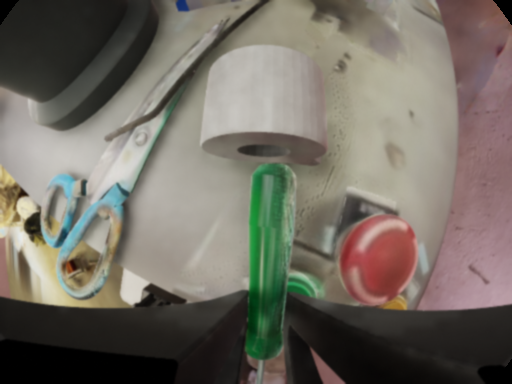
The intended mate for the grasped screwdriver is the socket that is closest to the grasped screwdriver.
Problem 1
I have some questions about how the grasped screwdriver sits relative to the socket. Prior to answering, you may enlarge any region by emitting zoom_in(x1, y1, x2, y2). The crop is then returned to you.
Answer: zoom_in(160, 100, 430, 370)
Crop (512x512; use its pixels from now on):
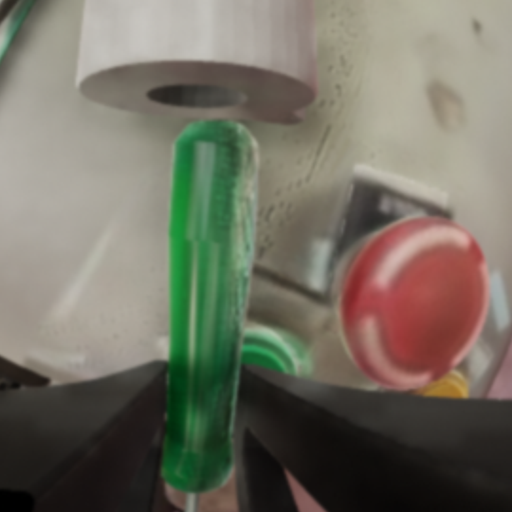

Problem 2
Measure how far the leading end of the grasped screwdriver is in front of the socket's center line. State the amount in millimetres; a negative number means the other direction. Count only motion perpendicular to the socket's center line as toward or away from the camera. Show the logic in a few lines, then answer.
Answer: Leading end at (216, 122), socket at (196, 97)
Gap along the axis ≈ 4.6 mm
Pushed straight in, it lands at (217, 97)
Its miss has a component of 1.3 px toward the viewer
Scale that way ≈ 1.26 px/mm
Offset = 1.3 / 1.26 = 1.0 mm
So: 1.0

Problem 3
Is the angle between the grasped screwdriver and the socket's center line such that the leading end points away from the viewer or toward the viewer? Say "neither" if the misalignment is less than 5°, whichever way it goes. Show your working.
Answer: Leading end at (216, 122)
50 mm back along its center line: (202, 386)
If it were straight, that would be at (203, 387)
The difference has a component of 0.2 px away from the viewer
At about 2.37 px/mm, that's 0.2 / 2.37 = 0.1 mm
Its back end leans asin(0.1 / 50) = 0° that way
So: neither

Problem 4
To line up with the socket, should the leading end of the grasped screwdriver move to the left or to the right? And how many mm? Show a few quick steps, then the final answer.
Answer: Leading end at (216, 122), socket at (196, 97)
Gap along the axis ≈ 4.6 mm
Pushed straight in, it lands at (217, 97)
Its miss has a component of 20.9 px to the right
Scale that way ≈ 5.51 px/mm
Offset = 20.9 / 5.51 = 3.8 mm
So: 3.8 mm left

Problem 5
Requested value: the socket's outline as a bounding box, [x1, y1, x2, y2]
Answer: [146, 84, 247, 107]

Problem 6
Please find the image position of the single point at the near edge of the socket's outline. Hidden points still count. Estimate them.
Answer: (195, 84)

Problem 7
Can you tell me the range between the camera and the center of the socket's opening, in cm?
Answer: 7.3 cm

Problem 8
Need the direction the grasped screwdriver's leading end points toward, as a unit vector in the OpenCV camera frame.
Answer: [0.05, -1.00, 0.03]

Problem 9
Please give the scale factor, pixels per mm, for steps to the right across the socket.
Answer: 5.5

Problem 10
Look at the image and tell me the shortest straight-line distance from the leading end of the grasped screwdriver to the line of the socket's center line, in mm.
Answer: 3.9
